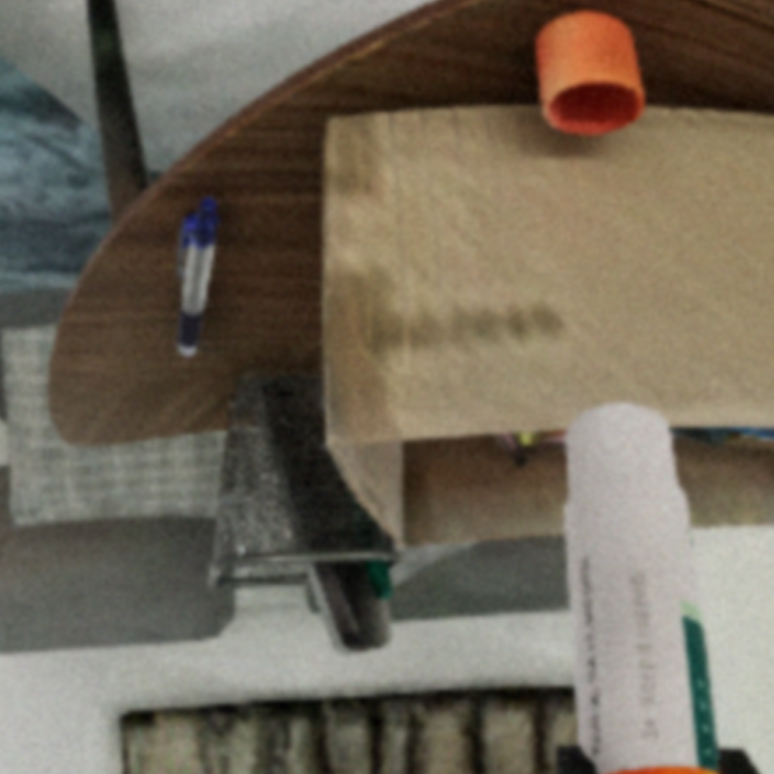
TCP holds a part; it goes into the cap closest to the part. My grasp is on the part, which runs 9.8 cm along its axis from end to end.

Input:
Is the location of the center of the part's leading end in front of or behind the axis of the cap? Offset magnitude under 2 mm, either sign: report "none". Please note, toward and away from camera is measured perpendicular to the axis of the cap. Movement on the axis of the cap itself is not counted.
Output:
In front
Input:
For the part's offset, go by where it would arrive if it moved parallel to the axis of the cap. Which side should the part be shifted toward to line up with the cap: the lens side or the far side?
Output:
the far side
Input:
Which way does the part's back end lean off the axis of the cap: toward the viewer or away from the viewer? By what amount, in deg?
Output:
22° toward
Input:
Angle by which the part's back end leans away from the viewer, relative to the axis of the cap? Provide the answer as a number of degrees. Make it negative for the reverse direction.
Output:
-22
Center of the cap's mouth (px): (593, 108)
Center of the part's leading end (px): (617, 435)
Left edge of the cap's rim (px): (547, 113)
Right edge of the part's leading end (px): (669, 430)
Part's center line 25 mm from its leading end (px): (628, 530)
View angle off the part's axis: 54°
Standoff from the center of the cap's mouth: 92.4 mm
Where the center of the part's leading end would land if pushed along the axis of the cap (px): (578, 101)
